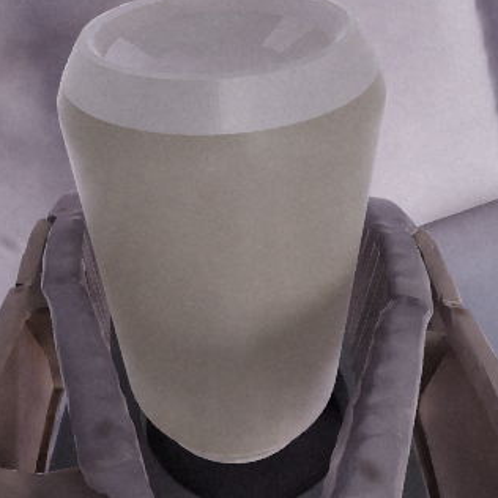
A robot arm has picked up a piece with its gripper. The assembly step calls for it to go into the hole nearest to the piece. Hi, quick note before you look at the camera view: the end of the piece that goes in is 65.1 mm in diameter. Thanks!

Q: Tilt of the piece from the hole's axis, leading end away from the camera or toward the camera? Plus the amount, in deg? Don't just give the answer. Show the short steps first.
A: Leading end at (231, 381)
50 mm back along its center line: (227, 280)
If it were straight, that would be at (227, 284)
The difference has a component of 3.7 px away from the camera
At about 2.74 px/mm, that's 3.7 / 2.74 = 1.4 mm
Its tail end leans asin(1.4 / 50) = 2° that way, so its leading end points toward the camera
Answer: toward, 2°

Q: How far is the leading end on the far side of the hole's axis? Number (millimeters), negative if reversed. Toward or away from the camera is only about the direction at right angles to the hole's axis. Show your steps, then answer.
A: Leading end at (231, 381), hole at (242, 392)
Gap along the axis ≈ 0.9 mm
Pushed straight in, it lands at (231, 383)
Its miss has a component of 8.9 px away from the camera
Scale that way ≈ 2.74 px/mm
Offset = 8.9 / 2.74 = 3.2 mm
Answer: 3.2

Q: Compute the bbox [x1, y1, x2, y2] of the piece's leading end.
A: [152, 317, 312, 464]

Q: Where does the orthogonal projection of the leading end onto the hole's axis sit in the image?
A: (242, 390)

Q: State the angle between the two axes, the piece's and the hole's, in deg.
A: 2°
